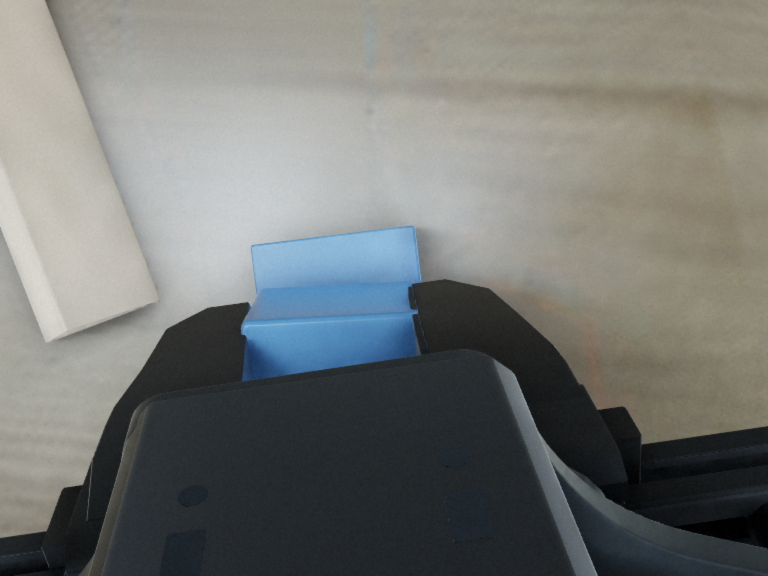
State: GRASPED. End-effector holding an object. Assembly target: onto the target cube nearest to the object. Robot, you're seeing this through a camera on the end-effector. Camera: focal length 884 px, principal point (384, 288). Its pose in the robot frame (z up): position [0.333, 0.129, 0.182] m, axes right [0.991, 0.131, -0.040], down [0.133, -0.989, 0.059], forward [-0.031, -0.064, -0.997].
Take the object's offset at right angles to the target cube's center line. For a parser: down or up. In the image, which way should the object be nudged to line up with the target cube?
up
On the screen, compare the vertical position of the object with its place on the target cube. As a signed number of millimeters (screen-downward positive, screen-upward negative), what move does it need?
-7.6 mm
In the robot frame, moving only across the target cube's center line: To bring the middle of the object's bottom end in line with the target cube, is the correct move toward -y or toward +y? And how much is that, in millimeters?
+y, 7.5 mm
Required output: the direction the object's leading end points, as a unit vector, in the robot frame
[-0.11, 0.08, -0.99]
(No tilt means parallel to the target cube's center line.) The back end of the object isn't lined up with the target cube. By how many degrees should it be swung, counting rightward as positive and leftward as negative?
-5.6°
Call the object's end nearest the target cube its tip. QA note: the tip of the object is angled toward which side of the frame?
Left
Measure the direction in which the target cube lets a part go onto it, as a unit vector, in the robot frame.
[0.00, 0.00, -1.00]
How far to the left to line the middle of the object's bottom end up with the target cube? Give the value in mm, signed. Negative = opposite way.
+0.2
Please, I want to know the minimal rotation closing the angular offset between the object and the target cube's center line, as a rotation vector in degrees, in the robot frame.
[-5, -6, 0]
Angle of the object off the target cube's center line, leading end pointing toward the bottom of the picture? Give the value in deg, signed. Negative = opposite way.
-5.3
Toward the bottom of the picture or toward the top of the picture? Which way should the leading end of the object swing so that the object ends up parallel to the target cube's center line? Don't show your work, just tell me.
down
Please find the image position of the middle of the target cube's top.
(342, 319)
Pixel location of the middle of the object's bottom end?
(342, 365)
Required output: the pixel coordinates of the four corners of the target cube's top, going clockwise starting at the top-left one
(249, 244), (414, 224), (435, 394), (270, 413)
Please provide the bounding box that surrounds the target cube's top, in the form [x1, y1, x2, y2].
[249, 224, 435, 413]
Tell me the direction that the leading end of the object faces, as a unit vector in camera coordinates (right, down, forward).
[-0.06, -0.15, 0.99]
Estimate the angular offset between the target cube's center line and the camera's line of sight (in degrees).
7.4 degrees
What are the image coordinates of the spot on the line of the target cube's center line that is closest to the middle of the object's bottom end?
(340, 321)
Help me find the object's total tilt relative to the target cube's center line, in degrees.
7.8 degrees
